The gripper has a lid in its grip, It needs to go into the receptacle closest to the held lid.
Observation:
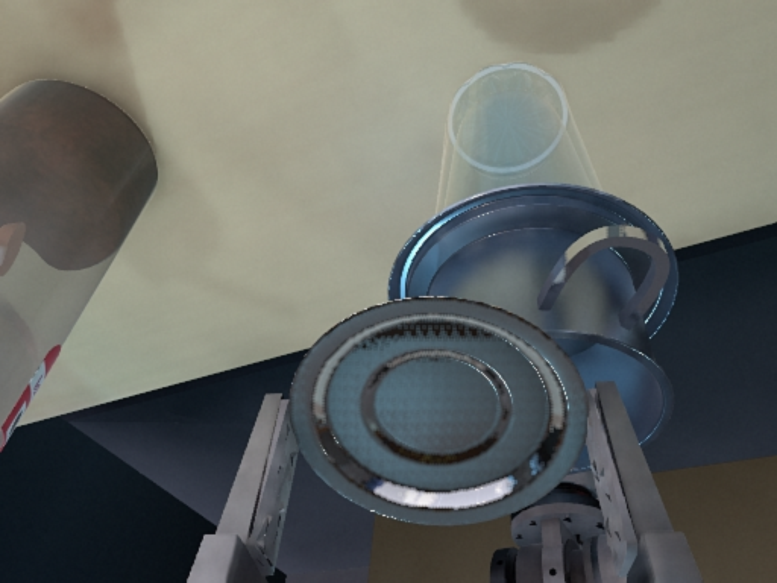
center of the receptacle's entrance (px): (540, 414)
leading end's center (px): (436, 405)
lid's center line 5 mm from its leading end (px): (435, 419)
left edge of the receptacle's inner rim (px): (425, 415)
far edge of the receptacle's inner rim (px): (536, 473)
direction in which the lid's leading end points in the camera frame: [0.09, -0.49, 0.87]
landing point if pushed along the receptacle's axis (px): (436, 377)
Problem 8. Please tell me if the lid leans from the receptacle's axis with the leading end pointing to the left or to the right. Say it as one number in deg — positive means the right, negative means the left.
-2
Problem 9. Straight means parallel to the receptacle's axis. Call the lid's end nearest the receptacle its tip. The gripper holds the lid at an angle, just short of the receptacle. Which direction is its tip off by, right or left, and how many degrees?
Left, 2 degrees
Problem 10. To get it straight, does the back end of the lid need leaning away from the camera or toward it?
Away from the camera
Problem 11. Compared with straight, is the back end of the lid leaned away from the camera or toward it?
Toward the camera
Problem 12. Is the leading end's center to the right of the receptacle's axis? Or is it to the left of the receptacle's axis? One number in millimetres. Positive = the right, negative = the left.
-28
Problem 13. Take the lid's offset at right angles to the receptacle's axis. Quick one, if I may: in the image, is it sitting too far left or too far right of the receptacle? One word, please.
left
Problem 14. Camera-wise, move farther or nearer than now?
Farther
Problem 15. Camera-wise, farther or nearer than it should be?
Nearer
